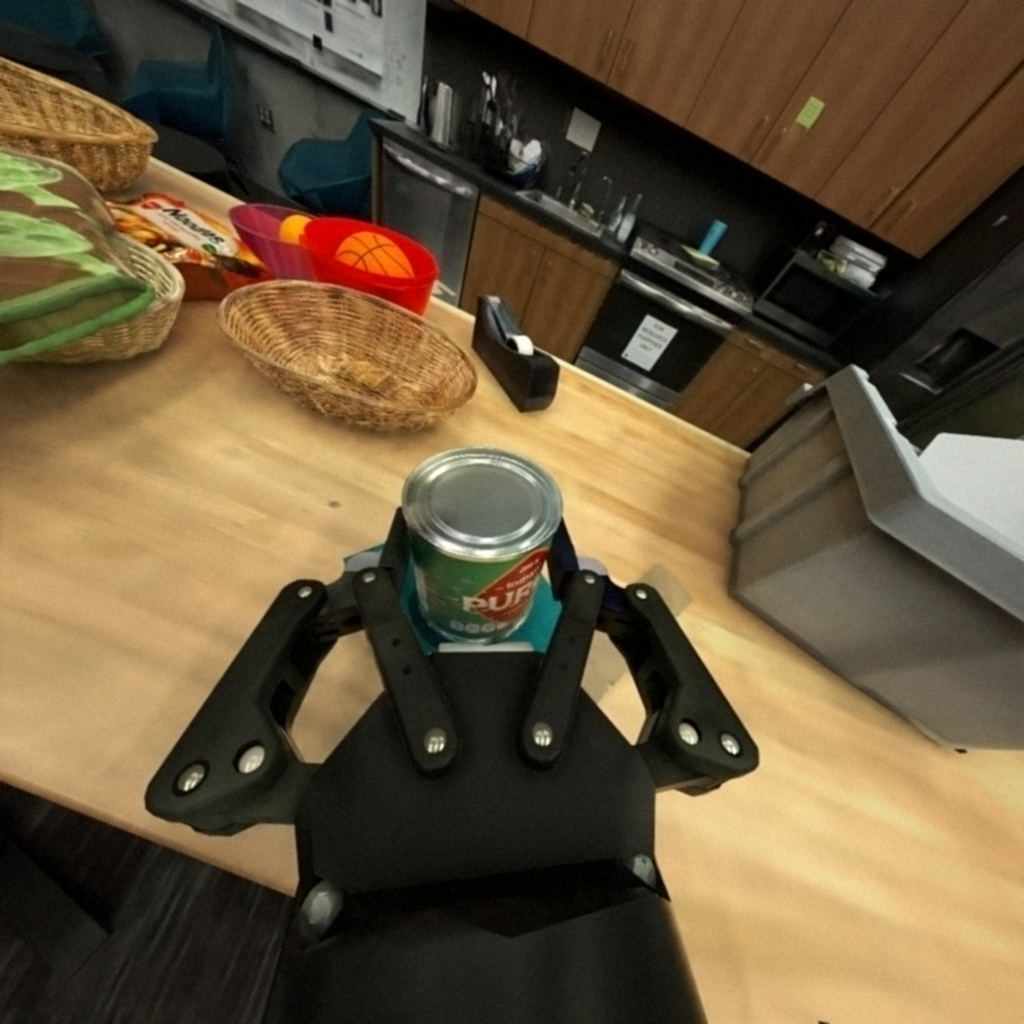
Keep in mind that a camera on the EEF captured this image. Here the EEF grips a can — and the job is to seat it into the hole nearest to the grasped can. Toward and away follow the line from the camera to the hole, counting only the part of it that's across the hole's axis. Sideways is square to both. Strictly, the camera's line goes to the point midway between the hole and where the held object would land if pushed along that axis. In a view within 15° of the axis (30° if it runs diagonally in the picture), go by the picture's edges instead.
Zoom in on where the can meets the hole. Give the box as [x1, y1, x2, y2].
[290, 390, 590, 690]
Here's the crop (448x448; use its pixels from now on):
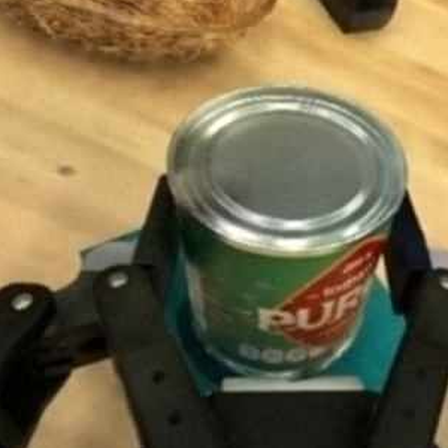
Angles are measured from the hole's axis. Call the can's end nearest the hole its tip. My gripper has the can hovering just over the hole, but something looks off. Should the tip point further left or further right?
Further left.
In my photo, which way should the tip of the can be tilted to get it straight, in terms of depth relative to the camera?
Away from the camera
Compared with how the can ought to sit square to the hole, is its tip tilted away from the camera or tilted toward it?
Toward it
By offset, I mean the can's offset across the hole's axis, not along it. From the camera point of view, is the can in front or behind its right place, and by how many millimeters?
Behind, 1.8 mm
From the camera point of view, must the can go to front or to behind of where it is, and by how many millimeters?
To front, 1.8 mm
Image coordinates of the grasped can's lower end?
(279, 295)
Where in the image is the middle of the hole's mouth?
(262, 309)
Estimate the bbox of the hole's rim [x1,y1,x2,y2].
[176, 236, 340, 397]
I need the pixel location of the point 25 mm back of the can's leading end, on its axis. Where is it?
(282, 258)
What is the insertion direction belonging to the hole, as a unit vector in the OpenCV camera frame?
[-0.31, 0.57, 0.76]
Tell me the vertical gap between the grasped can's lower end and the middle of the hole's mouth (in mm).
14.2
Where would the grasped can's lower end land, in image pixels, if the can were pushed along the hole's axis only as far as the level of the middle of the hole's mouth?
(271, 309)
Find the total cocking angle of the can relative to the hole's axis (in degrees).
13.1
